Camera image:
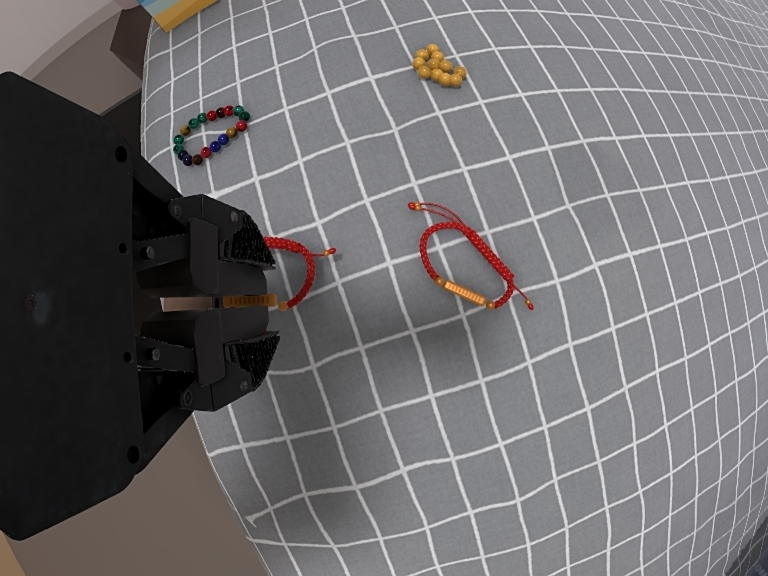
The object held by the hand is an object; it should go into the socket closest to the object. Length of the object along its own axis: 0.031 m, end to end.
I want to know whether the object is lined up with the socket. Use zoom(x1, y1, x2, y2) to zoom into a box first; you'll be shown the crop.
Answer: zoom(190, 250, 290, 350)
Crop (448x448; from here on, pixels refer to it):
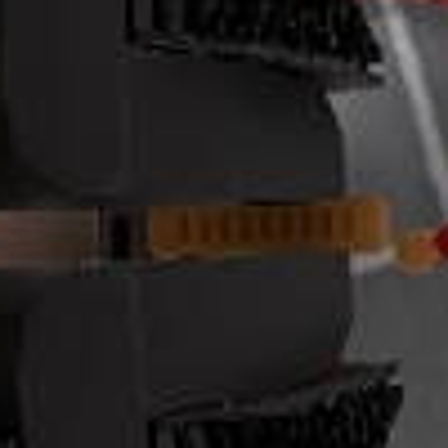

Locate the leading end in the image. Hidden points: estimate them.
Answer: (149, 230)

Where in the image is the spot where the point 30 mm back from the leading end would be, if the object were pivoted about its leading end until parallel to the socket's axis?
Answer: (370, 227)

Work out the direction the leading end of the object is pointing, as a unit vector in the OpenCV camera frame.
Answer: [-0.95, 0.02, -0.30]

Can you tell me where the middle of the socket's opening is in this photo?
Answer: (120, 249)

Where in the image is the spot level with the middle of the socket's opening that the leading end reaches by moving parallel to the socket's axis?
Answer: (119, 230)

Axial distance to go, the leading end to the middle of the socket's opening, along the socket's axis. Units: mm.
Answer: 4 mm

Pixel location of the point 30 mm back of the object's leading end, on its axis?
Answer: (383, 224)

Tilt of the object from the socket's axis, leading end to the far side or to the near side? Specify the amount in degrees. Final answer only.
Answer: near side, 19°

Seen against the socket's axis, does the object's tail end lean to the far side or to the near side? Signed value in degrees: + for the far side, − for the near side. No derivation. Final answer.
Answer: 19

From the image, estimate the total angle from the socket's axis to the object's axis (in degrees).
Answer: 19°
